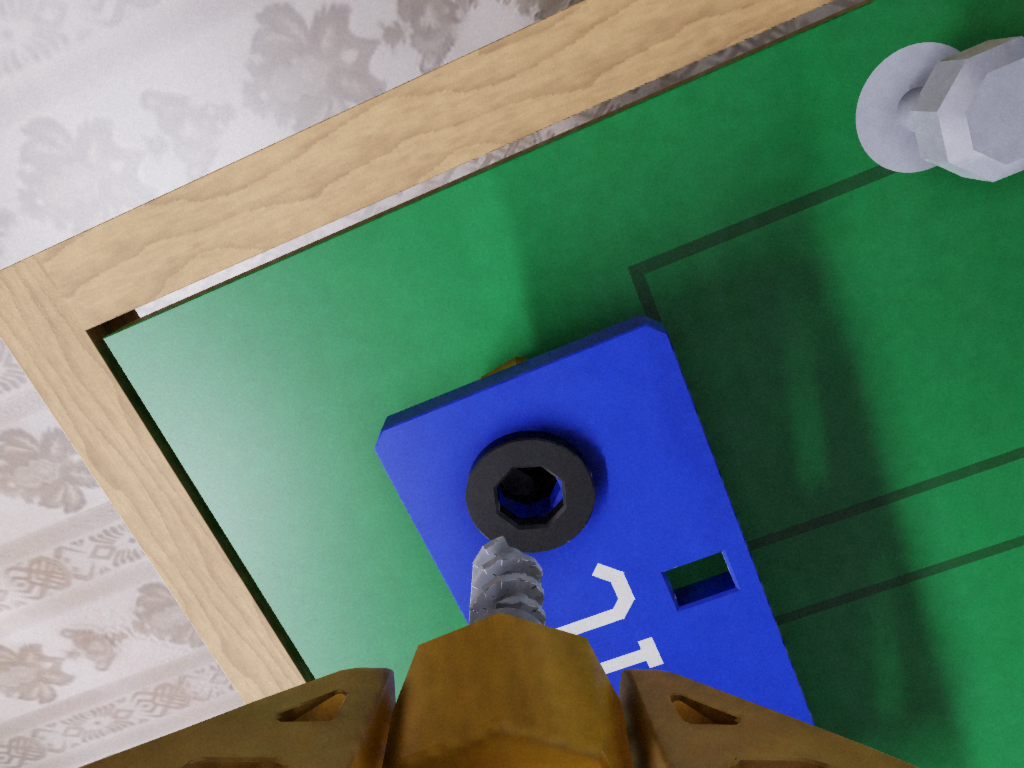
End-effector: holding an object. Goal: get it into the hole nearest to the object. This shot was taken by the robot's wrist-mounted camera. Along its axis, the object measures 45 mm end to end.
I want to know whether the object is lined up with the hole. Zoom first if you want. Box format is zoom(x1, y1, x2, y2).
zoom(190, 238, 720, 768)
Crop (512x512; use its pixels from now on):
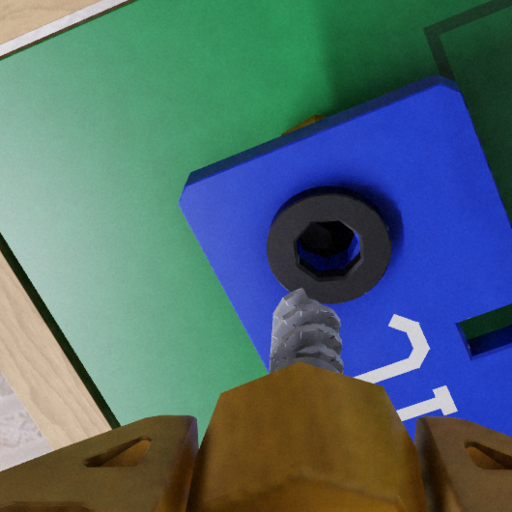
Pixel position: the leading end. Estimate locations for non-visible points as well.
(306, 314)
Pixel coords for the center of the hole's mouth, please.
(328, 251)
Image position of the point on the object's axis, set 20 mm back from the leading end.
(305, 402)
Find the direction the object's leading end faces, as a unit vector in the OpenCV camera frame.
[0.00, -0.35, 0.94]
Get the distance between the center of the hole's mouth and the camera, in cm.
14.6 cm
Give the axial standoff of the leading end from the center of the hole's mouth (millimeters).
29.2
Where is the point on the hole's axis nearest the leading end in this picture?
(330, 341)
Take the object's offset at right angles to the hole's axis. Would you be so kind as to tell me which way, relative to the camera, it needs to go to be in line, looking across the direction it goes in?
Away from the camera
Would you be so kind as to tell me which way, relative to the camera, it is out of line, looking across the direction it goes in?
Toward the camera
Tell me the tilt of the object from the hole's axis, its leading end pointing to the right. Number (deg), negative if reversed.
-1
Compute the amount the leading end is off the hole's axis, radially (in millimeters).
6.3
